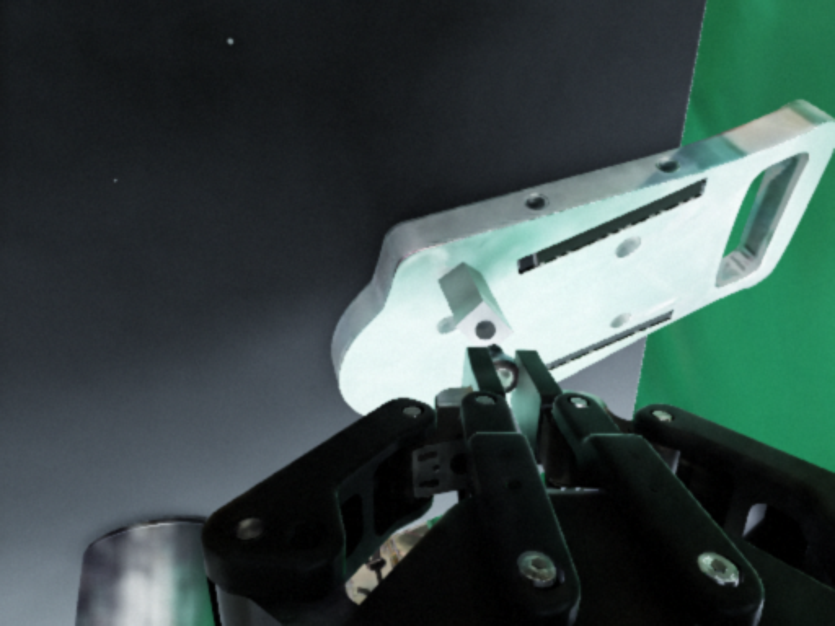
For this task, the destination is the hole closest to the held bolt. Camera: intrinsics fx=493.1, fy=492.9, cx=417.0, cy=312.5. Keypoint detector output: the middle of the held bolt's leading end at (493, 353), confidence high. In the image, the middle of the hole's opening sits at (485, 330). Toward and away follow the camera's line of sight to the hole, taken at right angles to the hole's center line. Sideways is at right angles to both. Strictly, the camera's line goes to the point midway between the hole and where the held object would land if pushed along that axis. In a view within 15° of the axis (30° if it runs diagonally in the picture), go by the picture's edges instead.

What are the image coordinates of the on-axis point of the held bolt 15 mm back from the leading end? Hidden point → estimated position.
(499, 368)
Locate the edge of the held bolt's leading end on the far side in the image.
(497, 362)
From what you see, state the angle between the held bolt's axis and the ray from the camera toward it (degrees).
21
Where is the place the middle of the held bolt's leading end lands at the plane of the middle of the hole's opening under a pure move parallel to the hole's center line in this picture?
(488, 341)
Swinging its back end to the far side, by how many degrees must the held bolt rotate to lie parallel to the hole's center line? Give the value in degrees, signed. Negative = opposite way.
1
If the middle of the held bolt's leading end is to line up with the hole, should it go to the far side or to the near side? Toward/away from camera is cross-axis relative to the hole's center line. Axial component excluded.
Near side
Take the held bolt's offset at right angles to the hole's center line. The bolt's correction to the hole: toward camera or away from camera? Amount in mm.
Toward camera, 5 mm.
